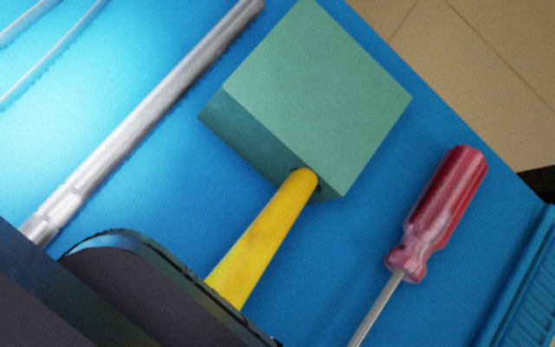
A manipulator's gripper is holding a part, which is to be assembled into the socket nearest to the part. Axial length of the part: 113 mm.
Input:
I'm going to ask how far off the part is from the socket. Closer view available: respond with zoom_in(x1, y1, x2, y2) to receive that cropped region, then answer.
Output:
zoom_in(190, 80, 360, 250)
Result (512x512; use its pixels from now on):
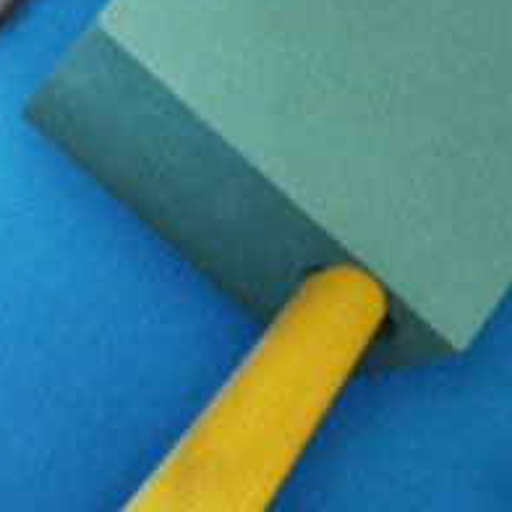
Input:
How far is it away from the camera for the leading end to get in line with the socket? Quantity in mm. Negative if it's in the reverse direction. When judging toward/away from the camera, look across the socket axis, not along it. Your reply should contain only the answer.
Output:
8
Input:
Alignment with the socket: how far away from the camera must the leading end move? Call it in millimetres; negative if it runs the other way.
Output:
8
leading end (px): [358, 282]
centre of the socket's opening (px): [348, 303]
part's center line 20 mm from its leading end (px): [228, 456]
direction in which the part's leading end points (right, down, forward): [0.57, -0.73, 0.37]
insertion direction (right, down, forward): [0.57, -0.74, 0.35]
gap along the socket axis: 1 mm
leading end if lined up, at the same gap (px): [342, 311]
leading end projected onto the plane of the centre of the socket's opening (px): [365, 273]
